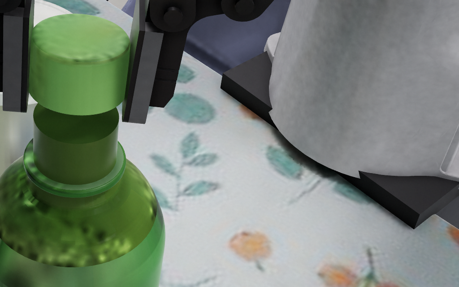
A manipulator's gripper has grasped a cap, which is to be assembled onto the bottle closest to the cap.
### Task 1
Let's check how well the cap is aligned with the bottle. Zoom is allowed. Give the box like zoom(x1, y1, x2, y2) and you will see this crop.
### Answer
zoom(10, 0, 160, 150)
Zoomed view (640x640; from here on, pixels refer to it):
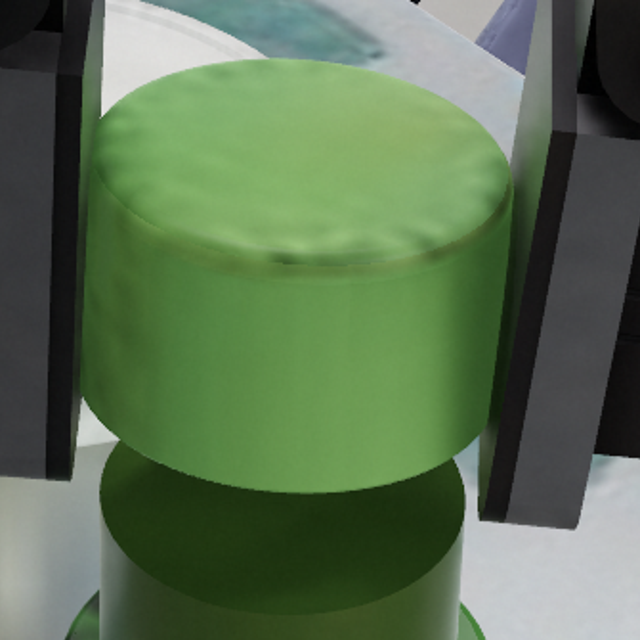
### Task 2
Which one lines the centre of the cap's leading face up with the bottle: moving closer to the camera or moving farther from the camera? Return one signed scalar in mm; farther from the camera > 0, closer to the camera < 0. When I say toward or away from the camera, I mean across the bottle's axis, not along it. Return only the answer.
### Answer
0.1
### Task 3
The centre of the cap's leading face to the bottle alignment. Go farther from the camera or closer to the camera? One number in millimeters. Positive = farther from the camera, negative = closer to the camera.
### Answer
0.1
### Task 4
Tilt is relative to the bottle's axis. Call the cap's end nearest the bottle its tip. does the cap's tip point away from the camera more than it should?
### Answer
no
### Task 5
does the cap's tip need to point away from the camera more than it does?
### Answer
yes
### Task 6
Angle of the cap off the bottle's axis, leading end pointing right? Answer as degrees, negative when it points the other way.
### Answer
-1
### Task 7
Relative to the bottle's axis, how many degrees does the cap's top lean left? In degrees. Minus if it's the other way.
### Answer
-1
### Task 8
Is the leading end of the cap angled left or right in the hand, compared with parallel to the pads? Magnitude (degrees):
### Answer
2° right
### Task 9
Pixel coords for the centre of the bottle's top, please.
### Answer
(284, 493)
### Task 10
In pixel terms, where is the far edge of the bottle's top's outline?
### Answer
(288, 378)
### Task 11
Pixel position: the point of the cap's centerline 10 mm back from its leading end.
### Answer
(296, 254)
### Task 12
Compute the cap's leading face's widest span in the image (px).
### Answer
422
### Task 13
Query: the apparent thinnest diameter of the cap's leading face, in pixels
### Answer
225
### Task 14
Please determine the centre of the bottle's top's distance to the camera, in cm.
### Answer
28.3 cm
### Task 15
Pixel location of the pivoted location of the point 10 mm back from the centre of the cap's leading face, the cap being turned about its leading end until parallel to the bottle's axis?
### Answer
(292, 262)
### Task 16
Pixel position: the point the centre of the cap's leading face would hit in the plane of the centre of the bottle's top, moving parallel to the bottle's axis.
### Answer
(284, 493)
